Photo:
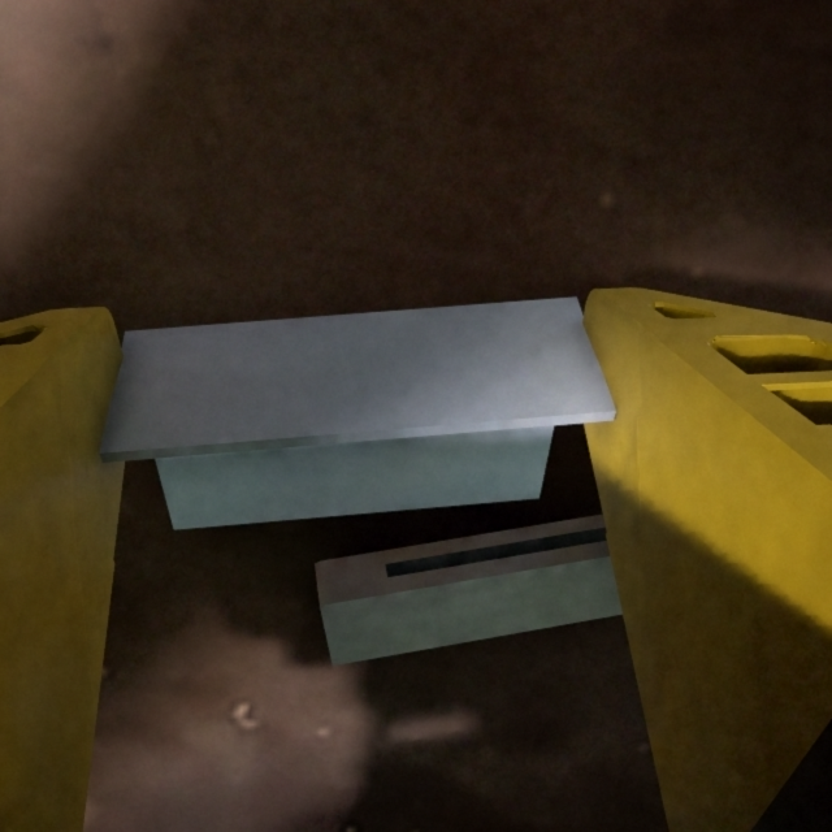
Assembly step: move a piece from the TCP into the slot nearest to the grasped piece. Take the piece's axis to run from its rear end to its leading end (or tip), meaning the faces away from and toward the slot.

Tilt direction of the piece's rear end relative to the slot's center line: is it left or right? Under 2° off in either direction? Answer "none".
none
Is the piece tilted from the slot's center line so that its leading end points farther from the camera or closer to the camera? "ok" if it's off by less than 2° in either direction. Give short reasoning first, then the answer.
If it were straight, the piece would be seen about 33° from end-on
It's seen about 38° from end-on
Its rear end leans 38 - 33 = 5° farther from the camera, so its leading end points closer to the camera
Final answer: closer
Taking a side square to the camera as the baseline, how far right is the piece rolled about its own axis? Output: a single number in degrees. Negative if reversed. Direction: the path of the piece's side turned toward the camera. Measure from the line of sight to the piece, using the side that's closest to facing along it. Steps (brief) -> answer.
Across its leading end, its midline runs from (174, 525) to (538, 494)
Square to the camera, that would run from (173, 532) to (537, 488)
So it's rolled about 3° left
Final answer: -3
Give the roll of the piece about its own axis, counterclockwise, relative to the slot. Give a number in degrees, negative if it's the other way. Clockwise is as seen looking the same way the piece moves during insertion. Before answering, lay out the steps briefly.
Across its leading end, its midline runs from (174, 525) to (538, 494)
Matched to the slot, that would run from (173, 538) to (535, 482)
So it's rolled about 5° clockwise
Final answer: -5
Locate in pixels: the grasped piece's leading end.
(358, 510)
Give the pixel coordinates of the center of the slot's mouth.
(567, 540)
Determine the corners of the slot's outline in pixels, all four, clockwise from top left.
(385, 564), (737, 505), (743, 517), (387, 577)
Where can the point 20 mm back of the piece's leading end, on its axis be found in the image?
(347, 419)
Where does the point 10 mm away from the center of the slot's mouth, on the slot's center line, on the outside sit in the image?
(575, 505)
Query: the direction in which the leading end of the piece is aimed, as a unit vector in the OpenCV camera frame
[0.02, 0.70, 0.72]
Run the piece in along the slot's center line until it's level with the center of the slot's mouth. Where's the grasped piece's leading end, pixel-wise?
(360, 532)
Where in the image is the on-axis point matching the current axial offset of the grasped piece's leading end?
(572, 518)
